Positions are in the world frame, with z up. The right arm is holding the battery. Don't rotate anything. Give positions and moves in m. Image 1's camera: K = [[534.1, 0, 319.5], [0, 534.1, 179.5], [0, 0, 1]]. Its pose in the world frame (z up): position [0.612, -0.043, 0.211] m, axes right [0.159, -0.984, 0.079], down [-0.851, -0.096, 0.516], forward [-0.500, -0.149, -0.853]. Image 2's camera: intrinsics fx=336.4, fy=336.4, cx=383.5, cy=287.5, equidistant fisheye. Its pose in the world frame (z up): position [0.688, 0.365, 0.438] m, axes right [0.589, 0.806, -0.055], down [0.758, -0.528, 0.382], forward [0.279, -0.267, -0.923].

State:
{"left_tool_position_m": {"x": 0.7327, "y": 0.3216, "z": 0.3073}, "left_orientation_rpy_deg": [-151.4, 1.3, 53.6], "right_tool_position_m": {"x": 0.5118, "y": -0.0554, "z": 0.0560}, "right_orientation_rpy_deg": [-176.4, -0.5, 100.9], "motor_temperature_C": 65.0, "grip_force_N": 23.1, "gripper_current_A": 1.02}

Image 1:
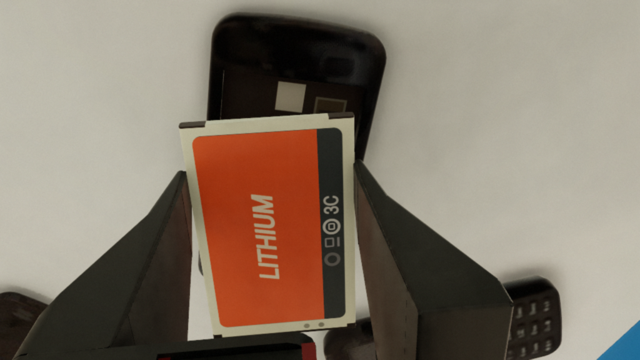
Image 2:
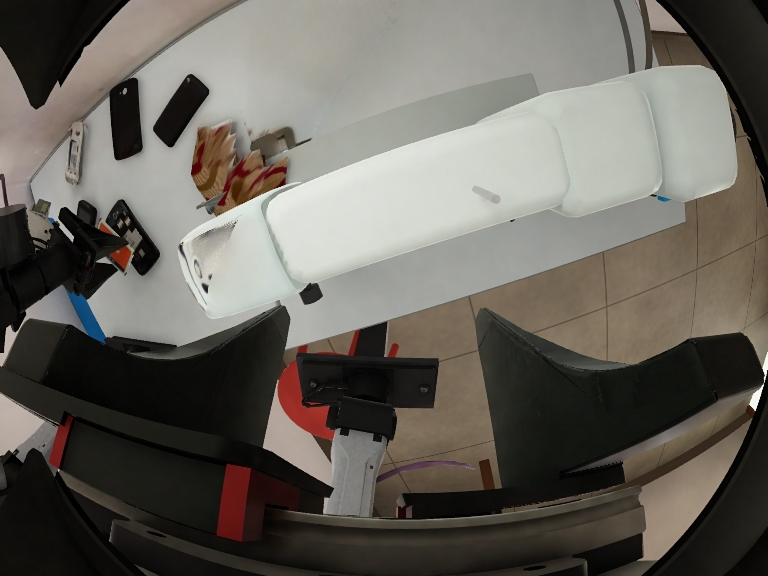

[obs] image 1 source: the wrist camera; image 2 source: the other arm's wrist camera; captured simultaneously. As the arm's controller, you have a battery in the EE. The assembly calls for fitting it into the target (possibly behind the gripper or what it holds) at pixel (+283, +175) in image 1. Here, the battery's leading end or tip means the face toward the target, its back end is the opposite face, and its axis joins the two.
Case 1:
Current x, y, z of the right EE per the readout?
{"x": 0.5118, "y": -0.0554, "z": 0.0560}
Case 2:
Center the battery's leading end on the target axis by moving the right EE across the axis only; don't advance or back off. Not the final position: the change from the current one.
{"x": -0.0028, "y": -0.0034, "z": 0.0000}
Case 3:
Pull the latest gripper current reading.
1.02 A
